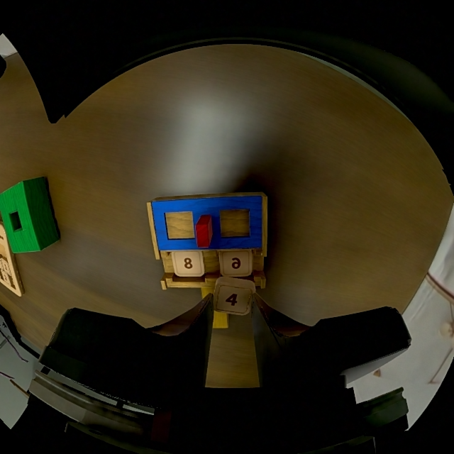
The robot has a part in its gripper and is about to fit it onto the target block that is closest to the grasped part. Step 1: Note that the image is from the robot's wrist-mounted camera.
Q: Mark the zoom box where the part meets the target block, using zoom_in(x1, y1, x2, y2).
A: zoom_in(180, 200, 280, 300)
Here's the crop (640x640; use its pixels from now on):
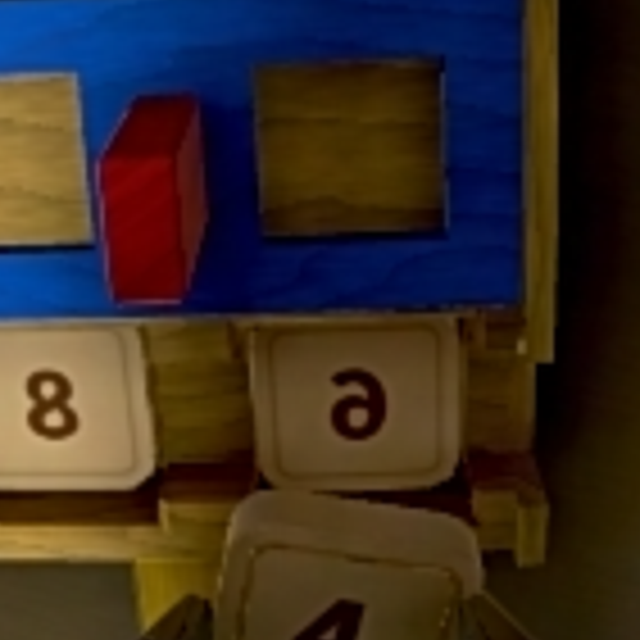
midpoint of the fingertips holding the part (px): (328, 582)
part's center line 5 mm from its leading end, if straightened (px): (340, 625)
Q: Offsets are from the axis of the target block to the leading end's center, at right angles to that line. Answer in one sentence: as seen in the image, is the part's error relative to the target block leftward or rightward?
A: Its error is leftward.
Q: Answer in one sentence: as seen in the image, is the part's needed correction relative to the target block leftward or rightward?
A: Its needed correction is rightward.
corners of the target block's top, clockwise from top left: (243, 311), (462, 303), (462, 489), (257, 496)
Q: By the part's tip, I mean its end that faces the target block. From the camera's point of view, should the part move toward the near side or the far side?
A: Toward the near side.
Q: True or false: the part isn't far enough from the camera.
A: False
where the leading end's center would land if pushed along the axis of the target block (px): (338, 458)
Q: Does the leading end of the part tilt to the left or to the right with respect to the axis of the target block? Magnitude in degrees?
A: 0°
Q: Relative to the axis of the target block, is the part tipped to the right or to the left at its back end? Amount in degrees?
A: 0°
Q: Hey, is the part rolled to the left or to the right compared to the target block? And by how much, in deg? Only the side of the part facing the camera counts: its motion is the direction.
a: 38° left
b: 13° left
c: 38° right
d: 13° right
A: d
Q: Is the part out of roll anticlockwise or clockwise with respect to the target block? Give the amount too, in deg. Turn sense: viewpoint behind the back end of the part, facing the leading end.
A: 13° clockwise
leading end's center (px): (340, 599)
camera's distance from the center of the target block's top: 17.6 cm
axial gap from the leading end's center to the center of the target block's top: 32.4 mm
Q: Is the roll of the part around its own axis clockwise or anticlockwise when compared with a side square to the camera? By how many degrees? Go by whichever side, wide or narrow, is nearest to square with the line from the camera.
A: 11° clockwise
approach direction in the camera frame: [0.02, -0.31, 0.95]
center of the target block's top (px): (356, 404)
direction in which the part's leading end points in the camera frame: [0.02, -0.30, 0.95]
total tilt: 1°
